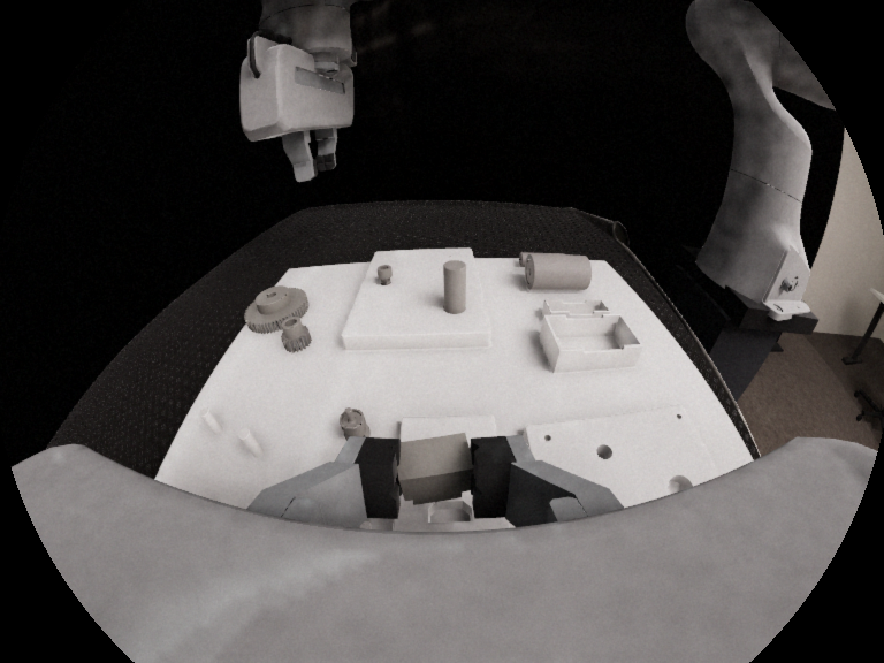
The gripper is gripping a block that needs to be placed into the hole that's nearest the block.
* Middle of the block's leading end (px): (435, 491)
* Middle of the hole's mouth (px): (450, 511)
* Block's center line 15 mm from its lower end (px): (434, 472)
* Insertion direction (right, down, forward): [0.03, 0.79, 0.61]
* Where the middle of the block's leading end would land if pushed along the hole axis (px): (438, 518)
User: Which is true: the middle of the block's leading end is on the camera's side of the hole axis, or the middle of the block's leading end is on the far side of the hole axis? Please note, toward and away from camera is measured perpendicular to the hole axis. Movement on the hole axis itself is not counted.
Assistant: Camera's side
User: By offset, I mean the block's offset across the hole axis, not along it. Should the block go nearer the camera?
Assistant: No
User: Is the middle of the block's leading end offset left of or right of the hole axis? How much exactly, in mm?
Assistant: 5 mm left
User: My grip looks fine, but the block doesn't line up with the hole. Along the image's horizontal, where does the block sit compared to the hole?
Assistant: To the left of it.
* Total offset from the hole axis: 6 mm
